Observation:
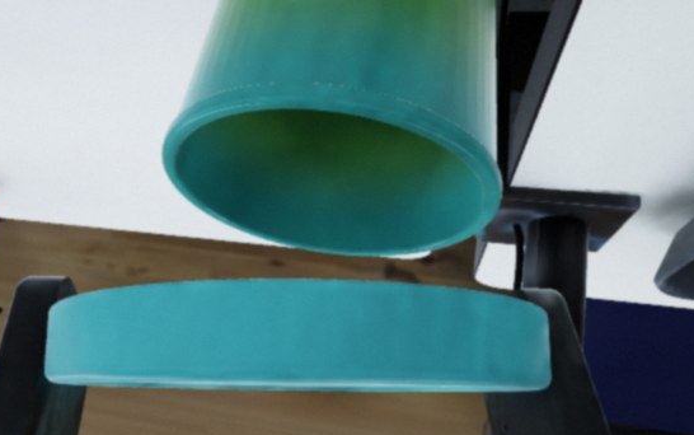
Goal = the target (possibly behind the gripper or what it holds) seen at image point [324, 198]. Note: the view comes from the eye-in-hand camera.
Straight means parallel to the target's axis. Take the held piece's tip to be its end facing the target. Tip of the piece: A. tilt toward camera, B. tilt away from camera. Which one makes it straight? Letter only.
B

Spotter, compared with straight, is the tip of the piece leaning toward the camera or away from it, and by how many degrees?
Toward the camera, 5.4°

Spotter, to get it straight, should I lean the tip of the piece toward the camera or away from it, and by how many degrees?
Away from the camera, 5.4°

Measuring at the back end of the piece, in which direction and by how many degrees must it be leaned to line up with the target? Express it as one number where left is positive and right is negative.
+9.2°

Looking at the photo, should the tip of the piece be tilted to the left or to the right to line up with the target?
To the right.

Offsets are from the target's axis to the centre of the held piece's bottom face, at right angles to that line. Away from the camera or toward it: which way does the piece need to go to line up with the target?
away
